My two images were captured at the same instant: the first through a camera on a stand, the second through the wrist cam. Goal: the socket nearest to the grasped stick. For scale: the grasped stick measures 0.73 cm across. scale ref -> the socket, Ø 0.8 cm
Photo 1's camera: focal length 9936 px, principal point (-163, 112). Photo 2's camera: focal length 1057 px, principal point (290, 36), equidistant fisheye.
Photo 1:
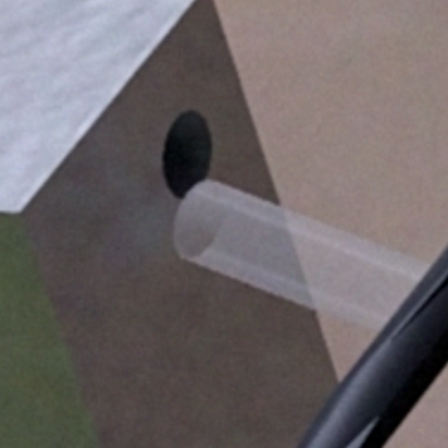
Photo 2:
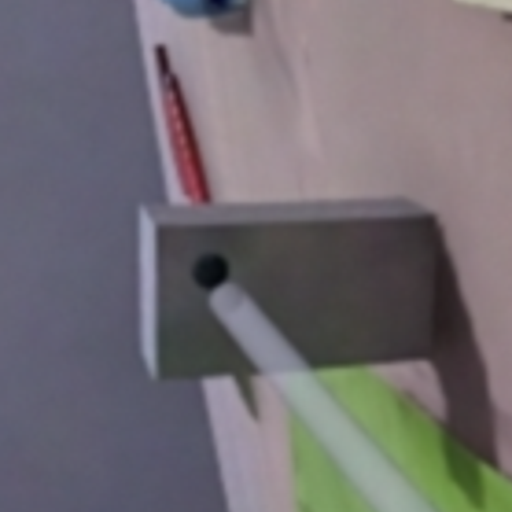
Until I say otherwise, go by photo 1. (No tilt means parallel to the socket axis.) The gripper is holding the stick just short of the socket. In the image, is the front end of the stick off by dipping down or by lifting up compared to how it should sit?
up

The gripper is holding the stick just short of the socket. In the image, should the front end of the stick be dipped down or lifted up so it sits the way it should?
down

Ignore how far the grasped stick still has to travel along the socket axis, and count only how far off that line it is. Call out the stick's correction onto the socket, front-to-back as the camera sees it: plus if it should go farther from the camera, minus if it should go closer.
+2 mm

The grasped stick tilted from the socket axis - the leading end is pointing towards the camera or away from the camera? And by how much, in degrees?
2° away
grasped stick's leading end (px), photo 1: (199, 219)
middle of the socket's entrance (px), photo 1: (187, 154)
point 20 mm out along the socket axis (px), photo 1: (374, 178)
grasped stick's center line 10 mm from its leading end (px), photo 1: (286, 253)
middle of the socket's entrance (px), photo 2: (210, 271)
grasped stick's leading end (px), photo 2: (227, 299)
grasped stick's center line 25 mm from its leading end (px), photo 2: (271, 353)
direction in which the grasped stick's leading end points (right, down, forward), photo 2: [-0.38, -0.19, 0.90]
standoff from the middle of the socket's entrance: 3 mm
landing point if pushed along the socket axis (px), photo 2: (224, 294)
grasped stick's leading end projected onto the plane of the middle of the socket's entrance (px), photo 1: (167, 215)

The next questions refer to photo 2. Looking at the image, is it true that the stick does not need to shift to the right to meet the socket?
Yes

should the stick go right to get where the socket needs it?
no
